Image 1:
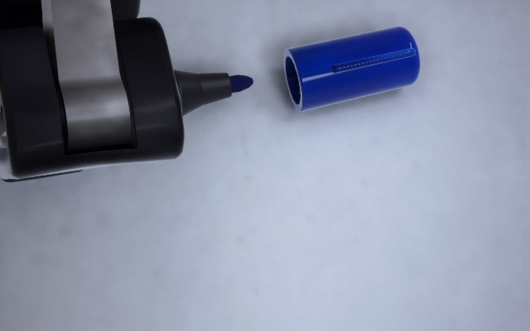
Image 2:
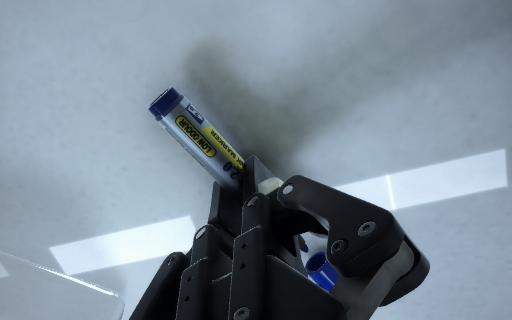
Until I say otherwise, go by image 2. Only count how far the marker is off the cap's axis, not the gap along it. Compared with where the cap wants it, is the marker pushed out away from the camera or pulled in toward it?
Pulled in
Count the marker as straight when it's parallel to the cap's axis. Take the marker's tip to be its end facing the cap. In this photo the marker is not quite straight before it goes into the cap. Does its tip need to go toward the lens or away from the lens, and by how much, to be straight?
Toward the lens, 4°
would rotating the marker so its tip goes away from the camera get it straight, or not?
no
